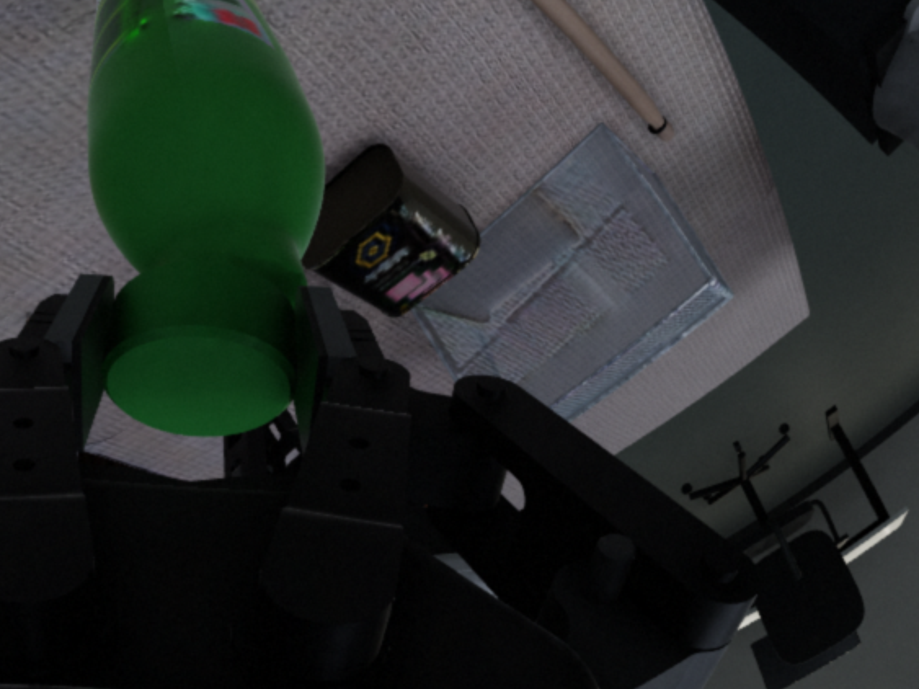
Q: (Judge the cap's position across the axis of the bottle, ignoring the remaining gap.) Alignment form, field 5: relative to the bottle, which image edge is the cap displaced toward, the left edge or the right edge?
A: Left edge
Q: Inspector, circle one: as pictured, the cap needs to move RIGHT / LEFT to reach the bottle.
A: Right
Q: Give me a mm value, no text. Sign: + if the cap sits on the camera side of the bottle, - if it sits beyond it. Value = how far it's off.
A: 5.2
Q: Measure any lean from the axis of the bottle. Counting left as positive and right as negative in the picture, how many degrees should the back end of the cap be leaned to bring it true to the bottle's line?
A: -10°
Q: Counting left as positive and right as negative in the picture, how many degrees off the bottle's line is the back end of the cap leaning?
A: 10°
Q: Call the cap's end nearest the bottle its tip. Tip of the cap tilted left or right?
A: Right
